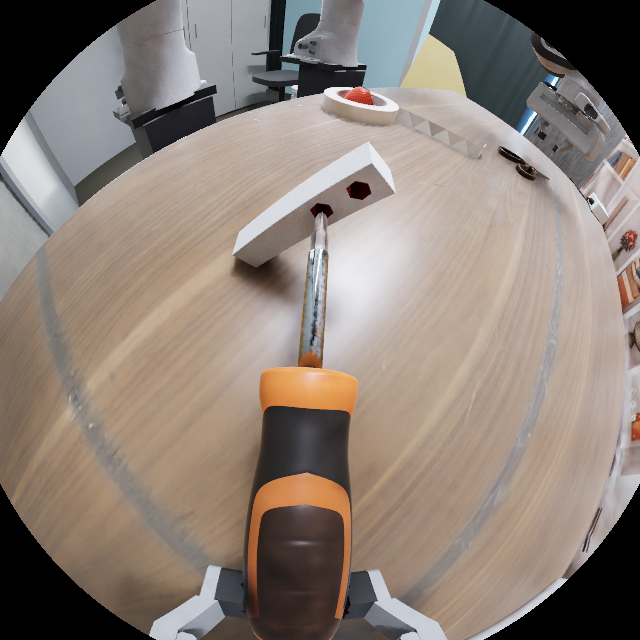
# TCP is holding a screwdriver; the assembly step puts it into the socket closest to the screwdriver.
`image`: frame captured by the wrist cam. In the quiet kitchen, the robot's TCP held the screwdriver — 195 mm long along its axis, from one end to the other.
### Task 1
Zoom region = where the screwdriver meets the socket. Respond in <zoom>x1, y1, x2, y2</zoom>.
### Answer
<zoom>270, 170, 370, 270</zoom>
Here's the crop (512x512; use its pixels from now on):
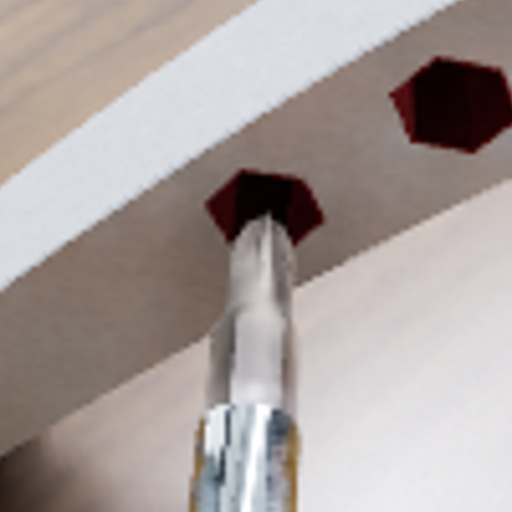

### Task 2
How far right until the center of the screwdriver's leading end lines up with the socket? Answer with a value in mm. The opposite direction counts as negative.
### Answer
-0.2

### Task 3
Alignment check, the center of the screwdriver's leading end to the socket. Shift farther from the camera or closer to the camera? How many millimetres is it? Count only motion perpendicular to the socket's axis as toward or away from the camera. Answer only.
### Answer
2.1 mm farther

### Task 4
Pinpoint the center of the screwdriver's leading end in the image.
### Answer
(266, 222)

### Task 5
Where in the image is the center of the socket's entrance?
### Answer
(265, 211)

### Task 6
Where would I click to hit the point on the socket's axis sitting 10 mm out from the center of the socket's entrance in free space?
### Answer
(259, 286)

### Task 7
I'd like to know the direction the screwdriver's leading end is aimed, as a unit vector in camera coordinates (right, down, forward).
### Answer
[0.06, -0.93, 0.37]

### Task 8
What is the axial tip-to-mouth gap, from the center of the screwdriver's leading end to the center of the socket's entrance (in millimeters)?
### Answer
3.7

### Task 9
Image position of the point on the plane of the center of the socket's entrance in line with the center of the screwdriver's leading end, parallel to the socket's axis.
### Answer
(268, 195)
